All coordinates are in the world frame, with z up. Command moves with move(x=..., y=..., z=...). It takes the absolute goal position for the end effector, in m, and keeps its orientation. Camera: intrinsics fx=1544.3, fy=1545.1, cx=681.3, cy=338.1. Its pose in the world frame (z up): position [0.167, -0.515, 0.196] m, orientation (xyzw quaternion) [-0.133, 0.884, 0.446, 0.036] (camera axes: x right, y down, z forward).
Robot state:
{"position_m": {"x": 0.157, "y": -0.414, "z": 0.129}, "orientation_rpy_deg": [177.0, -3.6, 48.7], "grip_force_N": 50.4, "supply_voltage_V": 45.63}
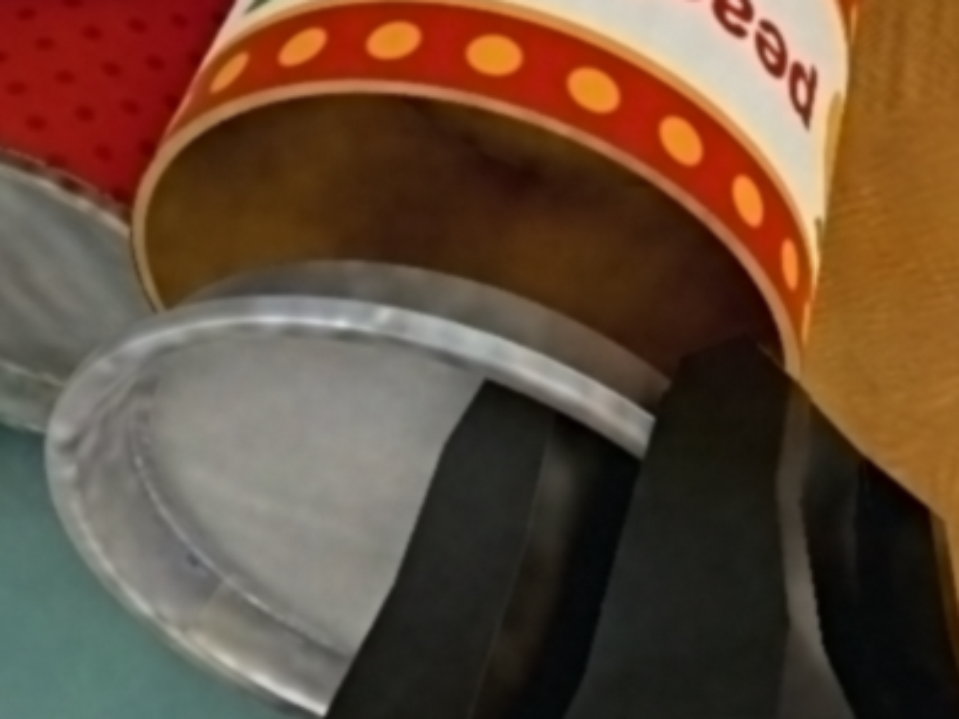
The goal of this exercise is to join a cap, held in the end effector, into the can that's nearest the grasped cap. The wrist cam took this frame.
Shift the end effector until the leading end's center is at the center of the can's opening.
move(x=0.161, y=-0.414, z=0.111)
